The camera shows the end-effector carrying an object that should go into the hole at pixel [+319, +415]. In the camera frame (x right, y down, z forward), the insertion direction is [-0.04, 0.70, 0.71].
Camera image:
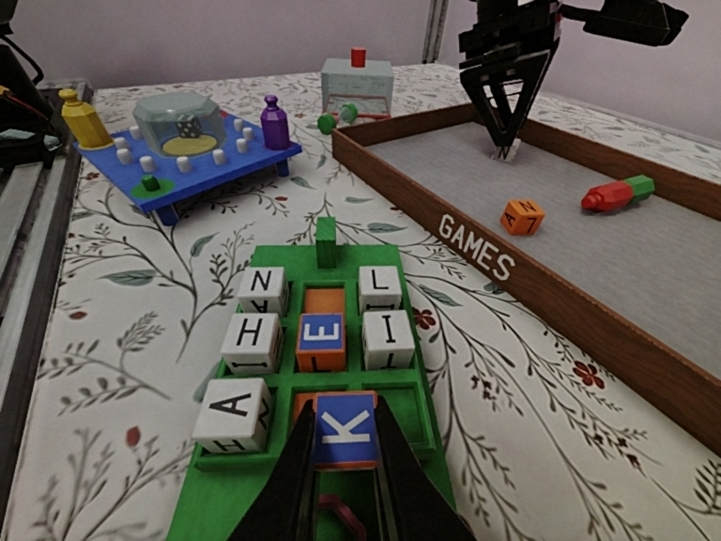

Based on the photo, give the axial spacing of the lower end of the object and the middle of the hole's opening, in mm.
8.7

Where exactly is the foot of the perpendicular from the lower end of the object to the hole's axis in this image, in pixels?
[317, 407]

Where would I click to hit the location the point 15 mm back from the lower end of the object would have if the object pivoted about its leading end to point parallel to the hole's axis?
[345, 422]

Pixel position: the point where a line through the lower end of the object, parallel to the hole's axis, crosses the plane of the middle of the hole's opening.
[345, 442]

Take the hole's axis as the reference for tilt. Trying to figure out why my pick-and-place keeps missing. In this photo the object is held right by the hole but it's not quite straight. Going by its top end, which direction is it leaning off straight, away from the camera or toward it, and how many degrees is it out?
Toward the camera, 7.3°

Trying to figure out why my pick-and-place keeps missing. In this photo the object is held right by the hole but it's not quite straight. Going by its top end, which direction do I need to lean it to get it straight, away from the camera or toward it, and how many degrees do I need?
Away from the camera, 7.3°

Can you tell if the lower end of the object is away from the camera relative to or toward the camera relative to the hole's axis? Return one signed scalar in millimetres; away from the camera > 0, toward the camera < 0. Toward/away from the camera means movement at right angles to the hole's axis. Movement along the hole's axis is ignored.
-11.2

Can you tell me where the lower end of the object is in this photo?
[345, 436]
